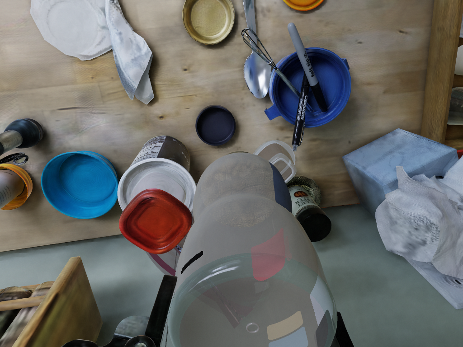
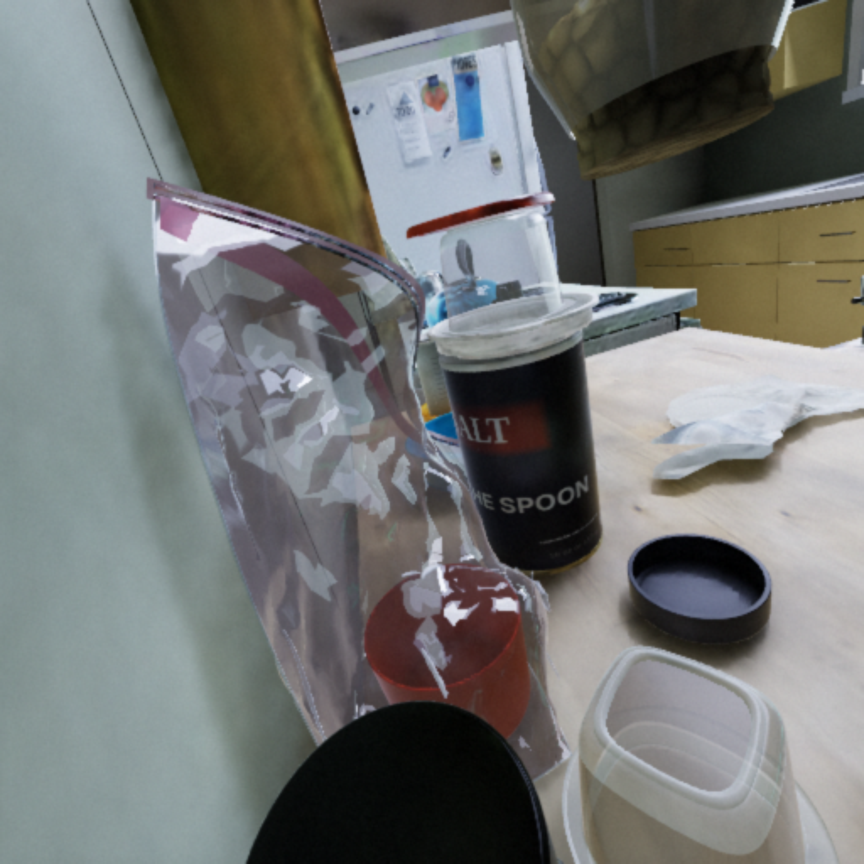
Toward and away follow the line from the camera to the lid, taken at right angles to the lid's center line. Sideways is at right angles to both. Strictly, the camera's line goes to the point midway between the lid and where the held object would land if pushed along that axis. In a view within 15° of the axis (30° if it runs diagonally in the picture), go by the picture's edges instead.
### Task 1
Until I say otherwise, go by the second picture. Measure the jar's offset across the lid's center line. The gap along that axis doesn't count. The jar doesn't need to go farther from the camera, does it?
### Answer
Yes, it does.
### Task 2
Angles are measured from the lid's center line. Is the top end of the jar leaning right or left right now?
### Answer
Left
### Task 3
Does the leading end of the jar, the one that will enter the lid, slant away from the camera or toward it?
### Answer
toward
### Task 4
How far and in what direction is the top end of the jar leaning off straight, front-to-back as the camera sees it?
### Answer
3.7° away from the camera
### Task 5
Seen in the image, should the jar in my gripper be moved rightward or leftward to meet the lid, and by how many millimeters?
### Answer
Rightward, 2.3 mm
